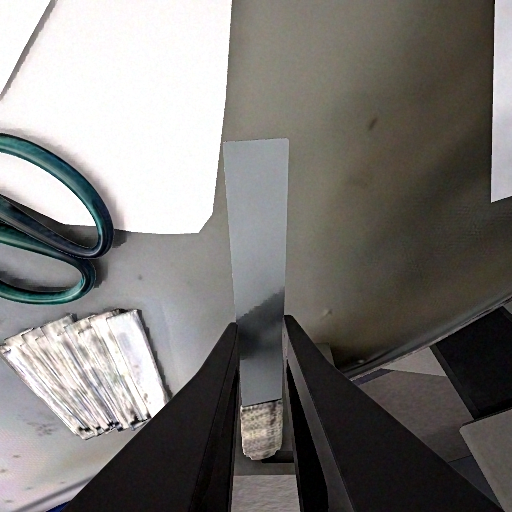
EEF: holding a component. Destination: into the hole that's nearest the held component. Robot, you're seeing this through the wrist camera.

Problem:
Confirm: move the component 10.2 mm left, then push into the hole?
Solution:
No. That move goes the wrong way. Turn the component 12° clockwise, as seen from its tail end. Move the component 10.2 mm right. Then guide it straight in.
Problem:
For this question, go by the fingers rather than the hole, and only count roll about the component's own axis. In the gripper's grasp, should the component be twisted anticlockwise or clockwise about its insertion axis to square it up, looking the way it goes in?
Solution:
Clockwise
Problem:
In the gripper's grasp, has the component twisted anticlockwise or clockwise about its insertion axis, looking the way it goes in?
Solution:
Anticlockwise
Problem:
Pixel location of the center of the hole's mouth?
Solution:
(283, 456)
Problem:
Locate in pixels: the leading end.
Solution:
(262, 456)
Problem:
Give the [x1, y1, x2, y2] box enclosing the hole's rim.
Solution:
[260, 450, 306, 463]
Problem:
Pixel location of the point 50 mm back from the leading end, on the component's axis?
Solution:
(261, 392)
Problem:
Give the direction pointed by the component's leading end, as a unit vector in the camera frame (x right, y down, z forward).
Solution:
[0.02, 0.86, 0.51]
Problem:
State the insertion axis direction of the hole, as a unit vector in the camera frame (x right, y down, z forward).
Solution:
[0.04, 0.85, 0.52]
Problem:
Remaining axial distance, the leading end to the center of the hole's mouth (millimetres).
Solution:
0.5 mm
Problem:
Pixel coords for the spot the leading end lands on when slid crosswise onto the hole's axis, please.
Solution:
(283, 456)
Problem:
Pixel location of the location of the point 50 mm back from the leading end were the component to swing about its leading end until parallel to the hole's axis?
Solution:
(259, 394)
